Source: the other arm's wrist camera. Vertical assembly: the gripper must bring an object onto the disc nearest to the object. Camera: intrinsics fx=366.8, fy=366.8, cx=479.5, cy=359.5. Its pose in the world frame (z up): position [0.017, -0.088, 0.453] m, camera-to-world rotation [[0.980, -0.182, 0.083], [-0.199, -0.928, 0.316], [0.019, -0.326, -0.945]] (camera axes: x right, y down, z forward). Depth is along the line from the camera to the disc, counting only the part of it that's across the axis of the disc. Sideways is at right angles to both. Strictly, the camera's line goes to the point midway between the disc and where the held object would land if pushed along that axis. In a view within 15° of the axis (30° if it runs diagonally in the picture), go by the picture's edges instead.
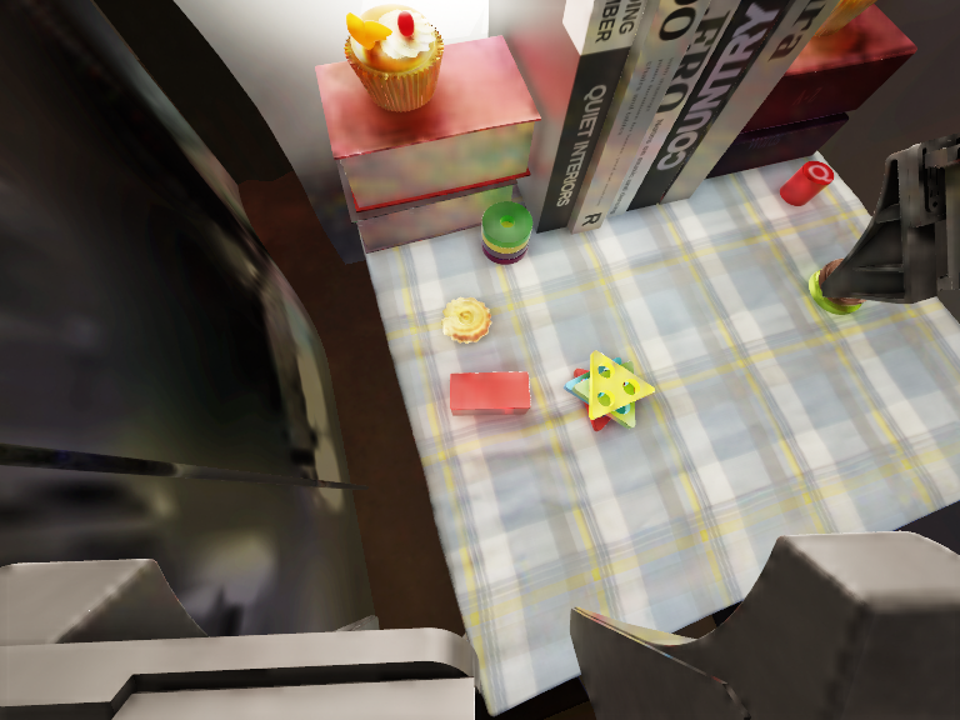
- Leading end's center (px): (842,283)
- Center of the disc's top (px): (838,288)
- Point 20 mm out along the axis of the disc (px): (860,277)
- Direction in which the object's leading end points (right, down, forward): [-0.04, 0.19, 0.98]
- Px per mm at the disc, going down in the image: 1.2
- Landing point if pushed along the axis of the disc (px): (838,286)
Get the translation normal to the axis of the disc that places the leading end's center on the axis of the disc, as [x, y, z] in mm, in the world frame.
[-1.2, -2.9, 0.0]
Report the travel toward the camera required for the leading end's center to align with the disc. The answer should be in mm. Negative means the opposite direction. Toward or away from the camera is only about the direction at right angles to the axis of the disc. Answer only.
1.9
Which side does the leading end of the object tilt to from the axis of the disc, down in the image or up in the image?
Up
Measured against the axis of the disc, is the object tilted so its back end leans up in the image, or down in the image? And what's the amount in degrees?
Down, 7.9°
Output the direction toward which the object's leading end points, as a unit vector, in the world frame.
[0.00, 0.14, -0.99]
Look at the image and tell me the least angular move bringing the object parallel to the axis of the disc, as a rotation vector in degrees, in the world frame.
[-8, 0, 0]
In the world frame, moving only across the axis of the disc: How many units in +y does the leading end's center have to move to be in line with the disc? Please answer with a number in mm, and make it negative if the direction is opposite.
-2.9
